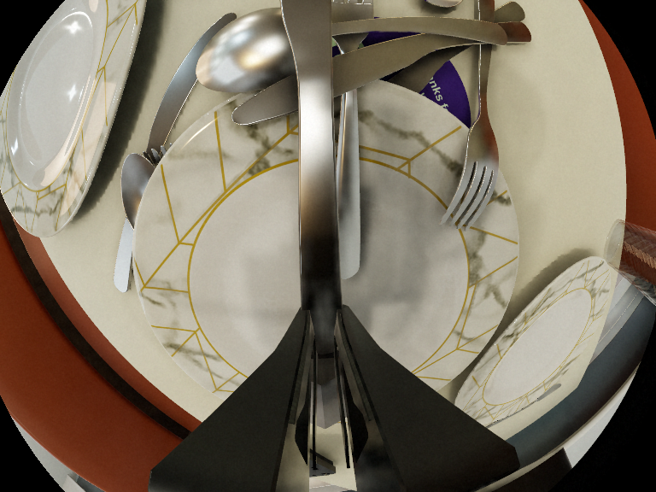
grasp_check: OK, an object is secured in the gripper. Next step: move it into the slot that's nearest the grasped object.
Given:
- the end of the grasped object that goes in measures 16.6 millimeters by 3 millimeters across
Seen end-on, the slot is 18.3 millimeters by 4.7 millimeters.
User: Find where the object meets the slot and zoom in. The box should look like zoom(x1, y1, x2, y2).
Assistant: zoom(240, 230, 400, 390)
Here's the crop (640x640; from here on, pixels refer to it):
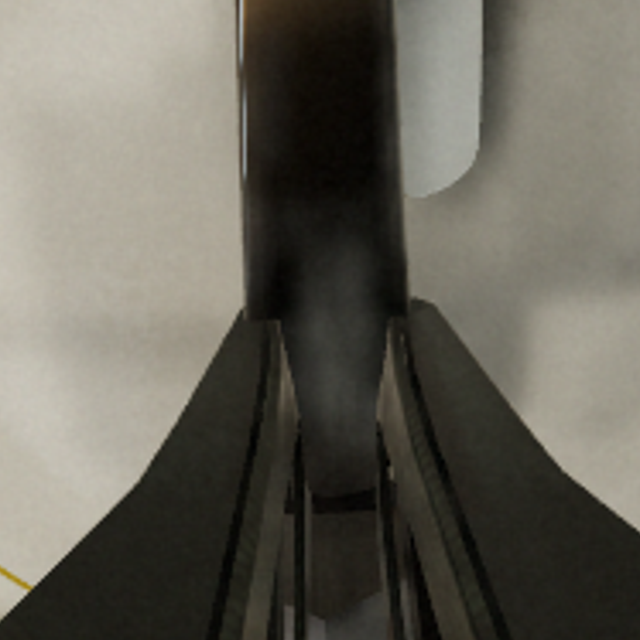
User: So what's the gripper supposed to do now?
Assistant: Swing the object's tail end 2.6° to the far side, pivoting on its leading end. Shift the object 2.0 mm left and 0.9 mm to the far side. Then slide it straight in.
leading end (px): [336, 486]
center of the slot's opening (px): [319, 498]
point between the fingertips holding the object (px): [329, 354]
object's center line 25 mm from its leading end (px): [327, 315]
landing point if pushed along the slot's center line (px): [337, 503]
